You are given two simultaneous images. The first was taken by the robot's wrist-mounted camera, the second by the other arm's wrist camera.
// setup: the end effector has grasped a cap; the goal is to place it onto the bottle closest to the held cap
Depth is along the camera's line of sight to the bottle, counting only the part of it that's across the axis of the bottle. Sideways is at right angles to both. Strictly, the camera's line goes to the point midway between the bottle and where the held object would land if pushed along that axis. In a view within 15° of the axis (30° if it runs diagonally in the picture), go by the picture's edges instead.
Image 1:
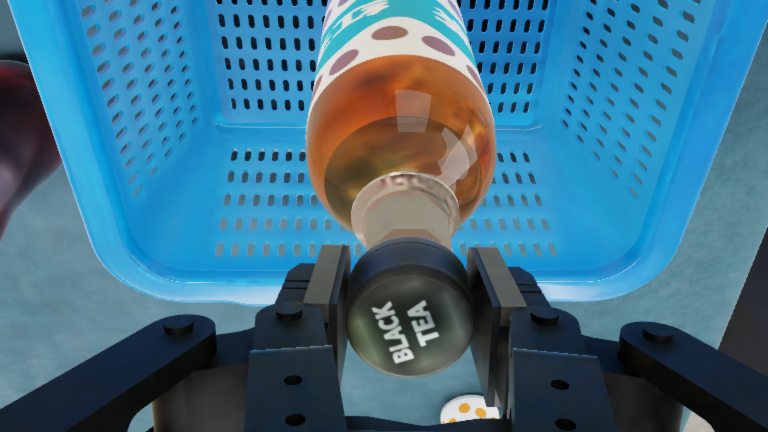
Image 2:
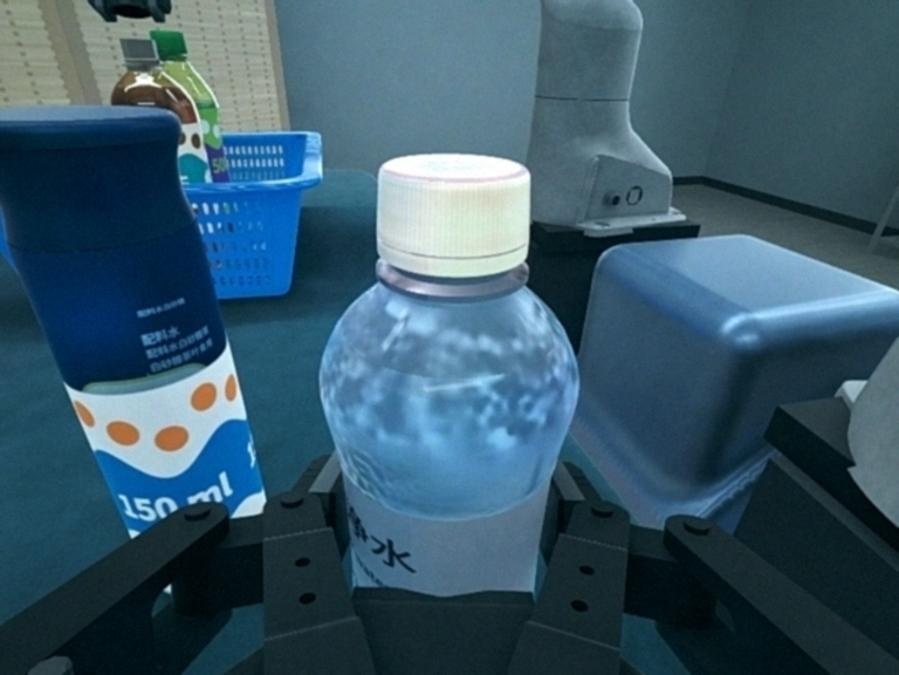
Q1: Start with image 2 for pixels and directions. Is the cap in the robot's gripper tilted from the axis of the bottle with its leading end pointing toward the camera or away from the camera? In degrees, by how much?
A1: 15 deg toward
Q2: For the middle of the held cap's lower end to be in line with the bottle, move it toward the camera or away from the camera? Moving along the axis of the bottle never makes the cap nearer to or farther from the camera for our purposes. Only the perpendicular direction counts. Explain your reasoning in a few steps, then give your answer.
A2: Image 2: leading end at (131, 11), bottle at (137, 39)
Image 1: leading end at (408, 291), bottle at (407, 257)
Let g be the gap along the axis, d the offset away from image 2's camera, and s the offset to the right in image 2
s ≈ 0.6 mm
In image 2 it looks 18.6 mm out along the axis: 1.0 g - 0.02 d = 18.6
In image 1 it looks 8.3 mm out along the axis: 0.66 g - 0.74 d - 0.13 s = 8.3
Solving: g = 18.7 mm, d = 5.4 mm
Answer: Toward
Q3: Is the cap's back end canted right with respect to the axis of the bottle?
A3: Yes
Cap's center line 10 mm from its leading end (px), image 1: (409, 312)
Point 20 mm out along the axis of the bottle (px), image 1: (411, 310)
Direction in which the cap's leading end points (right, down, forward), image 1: [0.02, -0.38, 0.93]
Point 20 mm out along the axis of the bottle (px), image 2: (129, 9)
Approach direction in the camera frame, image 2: [-0.03, 0.87, 0.49]
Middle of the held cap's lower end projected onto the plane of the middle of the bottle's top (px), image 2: (138, 39)
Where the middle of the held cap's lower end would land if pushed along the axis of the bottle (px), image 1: (405, 242)
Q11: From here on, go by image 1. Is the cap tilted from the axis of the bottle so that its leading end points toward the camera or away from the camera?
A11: Away
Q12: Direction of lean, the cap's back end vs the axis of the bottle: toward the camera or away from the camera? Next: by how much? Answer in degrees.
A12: 15 deg toward
